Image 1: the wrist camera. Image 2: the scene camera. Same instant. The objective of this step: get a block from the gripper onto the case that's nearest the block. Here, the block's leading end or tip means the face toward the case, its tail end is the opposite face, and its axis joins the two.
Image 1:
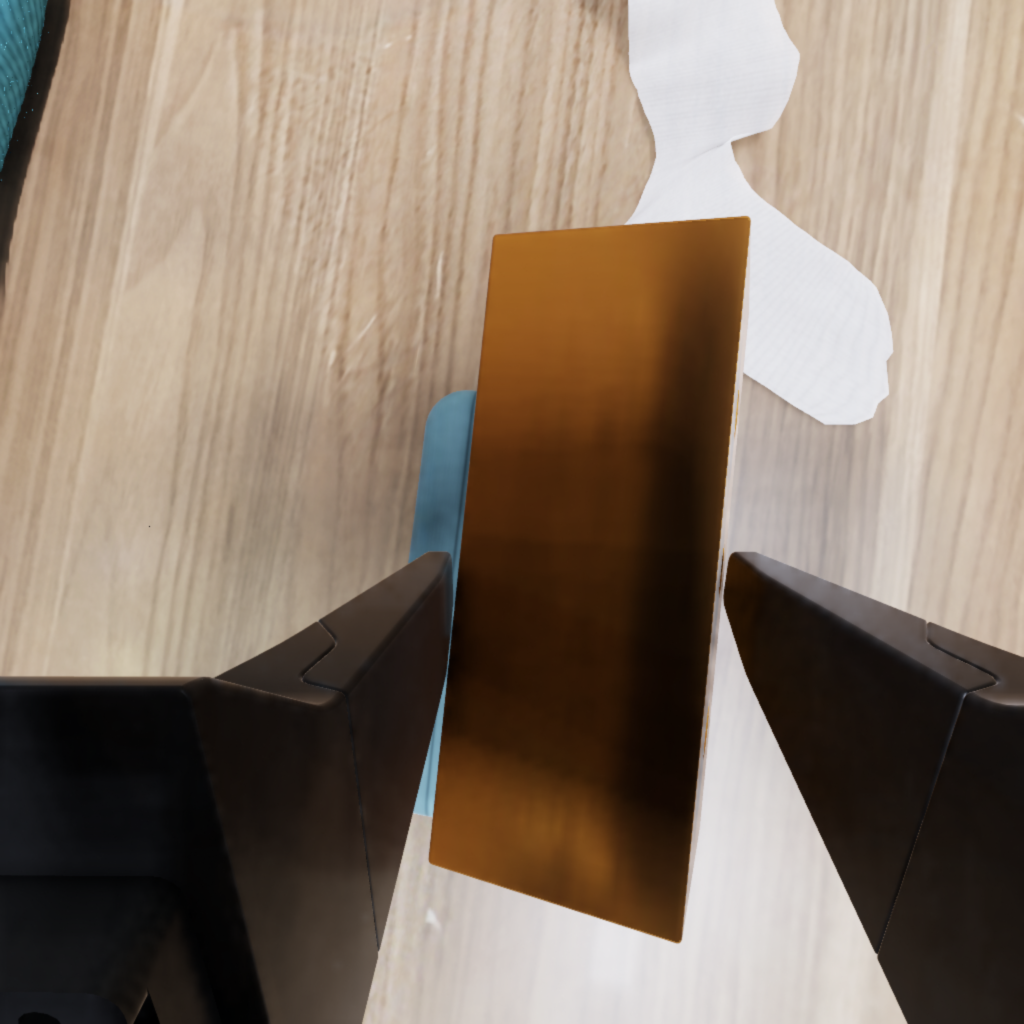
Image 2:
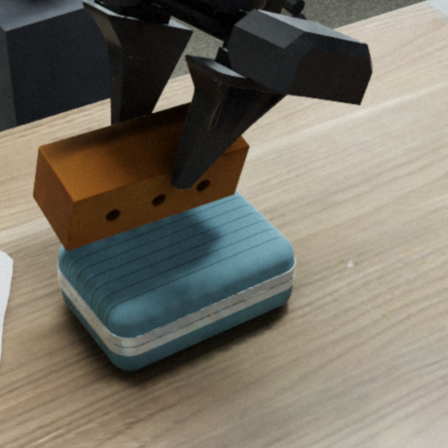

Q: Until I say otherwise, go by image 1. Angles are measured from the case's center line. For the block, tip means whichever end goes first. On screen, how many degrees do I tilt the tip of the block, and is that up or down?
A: 2°, down

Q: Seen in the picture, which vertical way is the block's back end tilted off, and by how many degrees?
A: Down, 2°

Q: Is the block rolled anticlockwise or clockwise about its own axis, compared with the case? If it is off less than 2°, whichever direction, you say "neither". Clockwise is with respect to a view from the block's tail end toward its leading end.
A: neither

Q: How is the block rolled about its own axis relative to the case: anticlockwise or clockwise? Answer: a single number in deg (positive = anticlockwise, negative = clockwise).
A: 0

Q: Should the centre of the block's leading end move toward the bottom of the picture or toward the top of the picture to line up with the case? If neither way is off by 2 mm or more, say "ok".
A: down

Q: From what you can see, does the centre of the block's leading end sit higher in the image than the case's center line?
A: yes

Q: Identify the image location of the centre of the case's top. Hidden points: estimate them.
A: (543, 608)

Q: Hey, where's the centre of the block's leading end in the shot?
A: (624, 556)

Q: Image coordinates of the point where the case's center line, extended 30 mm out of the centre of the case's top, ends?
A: (537, 618)

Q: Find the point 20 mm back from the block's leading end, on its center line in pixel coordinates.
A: (604, 558)

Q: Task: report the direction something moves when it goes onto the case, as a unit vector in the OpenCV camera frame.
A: [0.09, 0.09, 0.99]

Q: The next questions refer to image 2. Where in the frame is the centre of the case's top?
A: (175, 243)

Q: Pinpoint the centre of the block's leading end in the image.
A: (135, 195)

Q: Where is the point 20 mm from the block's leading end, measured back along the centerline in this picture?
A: (140, 170)

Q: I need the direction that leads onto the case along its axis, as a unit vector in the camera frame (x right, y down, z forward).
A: [0.03, 0.79, 0.62]

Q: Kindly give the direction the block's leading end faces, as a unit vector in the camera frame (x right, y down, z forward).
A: [-0.15, 0.65, 0.75]

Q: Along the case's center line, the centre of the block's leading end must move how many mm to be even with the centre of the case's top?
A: 29 mm

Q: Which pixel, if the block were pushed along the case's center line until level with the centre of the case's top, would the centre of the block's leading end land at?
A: (137, 236)

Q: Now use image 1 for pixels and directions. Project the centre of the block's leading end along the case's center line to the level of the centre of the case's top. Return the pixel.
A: (614, 558)

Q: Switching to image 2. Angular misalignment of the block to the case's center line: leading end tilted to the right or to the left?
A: left

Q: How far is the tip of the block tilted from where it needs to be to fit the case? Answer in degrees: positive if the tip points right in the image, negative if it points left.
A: -10°

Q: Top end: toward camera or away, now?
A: toward

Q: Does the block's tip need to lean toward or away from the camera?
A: It needs to lean toward the camera.

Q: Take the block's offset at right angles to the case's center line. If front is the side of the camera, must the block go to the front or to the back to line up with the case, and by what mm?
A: To the front, 7 mm.

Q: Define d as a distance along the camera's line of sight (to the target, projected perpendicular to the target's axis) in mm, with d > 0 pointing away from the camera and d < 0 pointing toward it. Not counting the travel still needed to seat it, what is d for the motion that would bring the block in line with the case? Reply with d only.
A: -7
